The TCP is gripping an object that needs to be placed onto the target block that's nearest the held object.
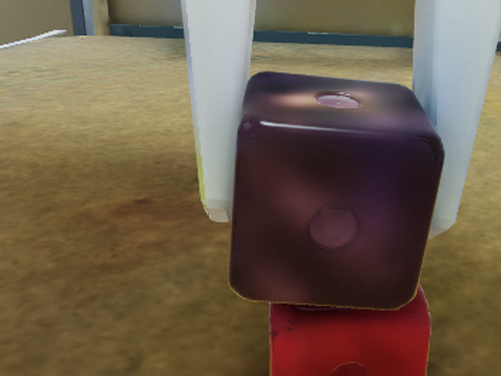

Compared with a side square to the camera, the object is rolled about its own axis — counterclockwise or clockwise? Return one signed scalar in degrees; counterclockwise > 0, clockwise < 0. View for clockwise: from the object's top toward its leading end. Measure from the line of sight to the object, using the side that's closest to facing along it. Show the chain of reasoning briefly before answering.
Across its leading end, its midline runs from x=235, y=255 to x=397, y=267
Square to the camera, that would run from x=236, y=250 to x=398, y=272
So it's rolled about 6° counterclockwise
Answer: 6
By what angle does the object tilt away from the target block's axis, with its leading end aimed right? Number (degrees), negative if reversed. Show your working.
Leading end at x=317, y=261
30 mm back along its center line: x=334, y=128
If it were straight, that would be at x=320, y=124
The difference has a component of 14.3 px right
At about 5.21 px/mm, that's 14.3 / 5.21 = 2.7 mm
Its top leans asin(2.7 / 30) = 5° that way, so its leading end points left
Answer: -5
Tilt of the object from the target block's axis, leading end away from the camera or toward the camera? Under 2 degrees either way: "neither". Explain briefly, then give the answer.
If it were straight, the object would be seen about 61° from end-on
It's seen about 58° from end-on
Its top leans 61 - 58 = 3° toward the camera, so its leading end points away from the camera
Answer: Away
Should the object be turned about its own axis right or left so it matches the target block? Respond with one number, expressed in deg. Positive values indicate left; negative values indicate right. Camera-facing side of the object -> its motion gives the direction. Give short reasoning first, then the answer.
Across its leading end, its midline runs from x=235, y=255 to x=397, y=267
Matched to the target block, that would run from x=234, y=256 to x=397, y=266
So it's rolled about 1° left
Answer: -1
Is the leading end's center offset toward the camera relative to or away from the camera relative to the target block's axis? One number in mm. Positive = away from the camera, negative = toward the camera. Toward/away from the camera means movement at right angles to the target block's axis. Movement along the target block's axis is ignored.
-4.6
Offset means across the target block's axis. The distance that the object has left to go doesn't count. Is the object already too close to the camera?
Yes
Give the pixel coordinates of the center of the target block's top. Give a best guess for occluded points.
x=344, y=270
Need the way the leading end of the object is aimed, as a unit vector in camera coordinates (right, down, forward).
[-0.11, 0.90, 0.43]
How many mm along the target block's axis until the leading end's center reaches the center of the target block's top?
4.6 mm
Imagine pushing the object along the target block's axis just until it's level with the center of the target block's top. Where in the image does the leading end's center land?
x=316, y=280
